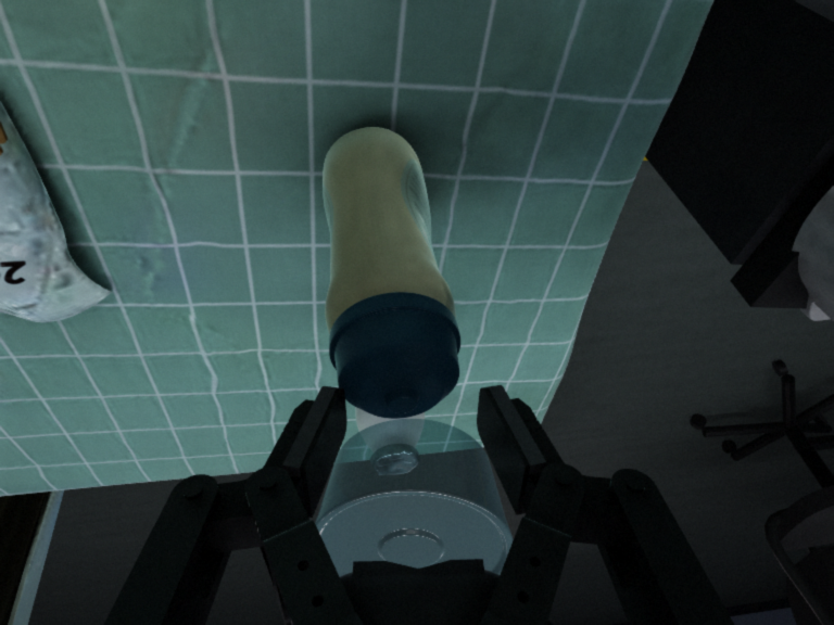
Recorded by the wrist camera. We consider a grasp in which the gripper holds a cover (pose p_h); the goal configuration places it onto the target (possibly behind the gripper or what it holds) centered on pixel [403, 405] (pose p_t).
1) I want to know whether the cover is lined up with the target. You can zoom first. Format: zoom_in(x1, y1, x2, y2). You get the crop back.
zoom_in(280, 350, 520, 590)
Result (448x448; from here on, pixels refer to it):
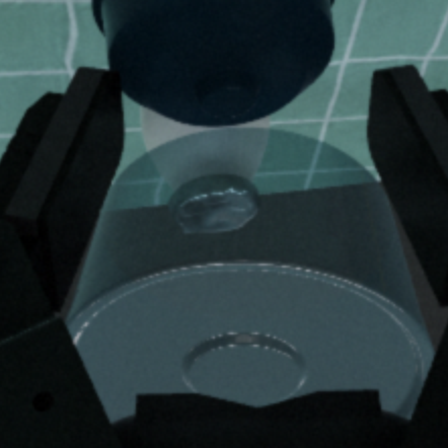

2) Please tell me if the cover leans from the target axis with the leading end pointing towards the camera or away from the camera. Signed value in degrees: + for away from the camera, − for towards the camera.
13.6

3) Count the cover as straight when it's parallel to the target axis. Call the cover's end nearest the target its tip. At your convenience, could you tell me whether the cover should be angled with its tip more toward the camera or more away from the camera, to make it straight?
Toward

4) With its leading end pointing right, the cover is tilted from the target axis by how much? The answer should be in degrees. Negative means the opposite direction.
6.9

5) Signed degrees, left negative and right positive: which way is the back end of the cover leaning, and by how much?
-6.9°

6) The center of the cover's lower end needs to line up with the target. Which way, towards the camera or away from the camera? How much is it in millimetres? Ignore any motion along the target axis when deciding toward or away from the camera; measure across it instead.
away, 0.3 mm

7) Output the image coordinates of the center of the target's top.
[229, 103]

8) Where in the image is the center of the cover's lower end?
[246, 230]

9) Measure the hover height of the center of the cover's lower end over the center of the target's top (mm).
24.8 mm

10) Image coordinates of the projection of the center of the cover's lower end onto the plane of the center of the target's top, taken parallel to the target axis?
[229, 102]

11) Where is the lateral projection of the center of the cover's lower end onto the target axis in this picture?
[246, 231]

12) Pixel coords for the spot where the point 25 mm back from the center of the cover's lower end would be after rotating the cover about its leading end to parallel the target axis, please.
[268, 390]
